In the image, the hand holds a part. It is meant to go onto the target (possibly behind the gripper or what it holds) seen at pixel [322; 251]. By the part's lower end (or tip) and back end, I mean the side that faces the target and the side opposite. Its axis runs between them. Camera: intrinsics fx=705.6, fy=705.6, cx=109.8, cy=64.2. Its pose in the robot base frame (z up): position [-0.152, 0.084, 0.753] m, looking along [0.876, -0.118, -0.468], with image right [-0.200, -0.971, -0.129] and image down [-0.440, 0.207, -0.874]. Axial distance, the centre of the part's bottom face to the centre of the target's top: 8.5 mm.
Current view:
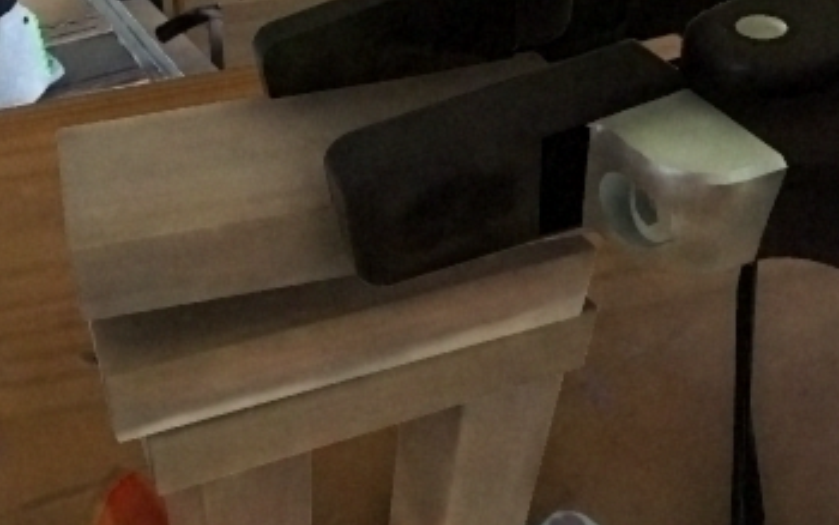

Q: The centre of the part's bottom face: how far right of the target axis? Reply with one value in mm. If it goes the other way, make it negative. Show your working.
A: Lower end at [322, 211], target at [322, 251]
Gap along the axis ≈ 8.5 mm
Pushed straight on, it lands at [322, 253]
Its miss has a component of 0.4 px left
Scale that way ≈ 6.69 px/mm
Offset = 0.4 / 6.69 = 0.1 mm
=> -0.1
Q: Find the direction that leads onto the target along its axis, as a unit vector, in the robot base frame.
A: [0.00, 0.00, -1.00]
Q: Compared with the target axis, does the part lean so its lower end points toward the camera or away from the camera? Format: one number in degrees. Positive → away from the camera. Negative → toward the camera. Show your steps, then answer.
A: If it were straight, the part would be seen about 50° from end-on
It's seen about 44° from end-on
Its back end leans 50 - 44 = 6° toward the camera, so its lower end points away from the camera
=> 6
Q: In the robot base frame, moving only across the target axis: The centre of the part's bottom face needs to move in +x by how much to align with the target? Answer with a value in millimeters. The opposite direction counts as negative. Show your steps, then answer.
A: Move right ≈ 0.1 mm, along [-0.45, -0.89, 0.00]
Move away from the camera ≈ 0.5 mm, along [0.89, -0.45, 0.00]
x: 0.1 × -0.45 + 0.5 × 0.89 = 0.4 mm
=> 0.4
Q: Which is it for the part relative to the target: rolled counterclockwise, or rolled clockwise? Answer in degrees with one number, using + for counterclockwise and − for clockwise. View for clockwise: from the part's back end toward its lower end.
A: -5
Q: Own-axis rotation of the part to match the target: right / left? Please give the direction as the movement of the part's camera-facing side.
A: Right
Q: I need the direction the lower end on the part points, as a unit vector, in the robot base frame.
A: [0.11, 0.00, -0.99]
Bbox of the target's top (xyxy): [72, 152, 605, 382]
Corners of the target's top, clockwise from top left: [72, 254], [489, 152], [605, 247], [100, 382]
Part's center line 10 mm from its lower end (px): [326, 162]
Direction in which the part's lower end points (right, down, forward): [0.11, 0.82, 0.56]
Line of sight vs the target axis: 47°
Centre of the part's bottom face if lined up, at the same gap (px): [323, 209]
